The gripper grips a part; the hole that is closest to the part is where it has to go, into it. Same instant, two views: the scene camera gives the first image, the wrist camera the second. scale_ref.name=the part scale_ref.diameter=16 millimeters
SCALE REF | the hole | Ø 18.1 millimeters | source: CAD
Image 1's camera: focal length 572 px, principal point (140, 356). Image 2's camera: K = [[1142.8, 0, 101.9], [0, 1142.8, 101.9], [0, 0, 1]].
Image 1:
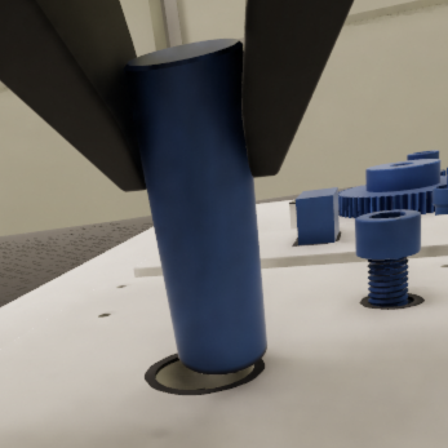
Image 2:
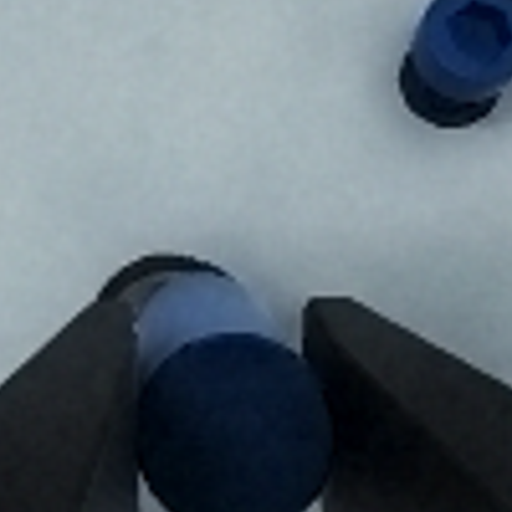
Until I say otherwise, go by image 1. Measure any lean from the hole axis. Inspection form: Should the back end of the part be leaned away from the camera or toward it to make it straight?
The back end should be leaned 14° away from the camera.

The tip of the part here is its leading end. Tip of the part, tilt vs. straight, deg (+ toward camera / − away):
-14°

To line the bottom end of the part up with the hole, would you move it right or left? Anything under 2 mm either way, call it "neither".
left

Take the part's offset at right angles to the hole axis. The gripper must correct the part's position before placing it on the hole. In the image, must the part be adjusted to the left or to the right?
To the left

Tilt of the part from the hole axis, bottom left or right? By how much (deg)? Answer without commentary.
right, 1 deg

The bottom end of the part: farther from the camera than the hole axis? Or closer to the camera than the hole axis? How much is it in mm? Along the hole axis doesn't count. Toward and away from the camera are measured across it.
closer, 0.3 mm
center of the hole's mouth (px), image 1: (203, 368)
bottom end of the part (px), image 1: (222, 350)
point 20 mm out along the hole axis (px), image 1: (190, 261)
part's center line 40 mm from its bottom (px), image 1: (190, 118)
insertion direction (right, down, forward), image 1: [0.16, 0.93, 0.34]
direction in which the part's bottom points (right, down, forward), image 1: [0.19, 0.81, 0.55]
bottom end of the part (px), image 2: (203, 339)
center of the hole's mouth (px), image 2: (172, 344)
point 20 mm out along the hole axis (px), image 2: (172, 328)
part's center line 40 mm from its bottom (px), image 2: (227, 412)
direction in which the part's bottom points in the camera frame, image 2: [0.04, 0.05, 1.00]
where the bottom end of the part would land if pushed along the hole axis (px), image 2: (202, 341)
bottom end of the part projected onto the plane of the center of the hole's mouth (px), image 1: (224, 367)
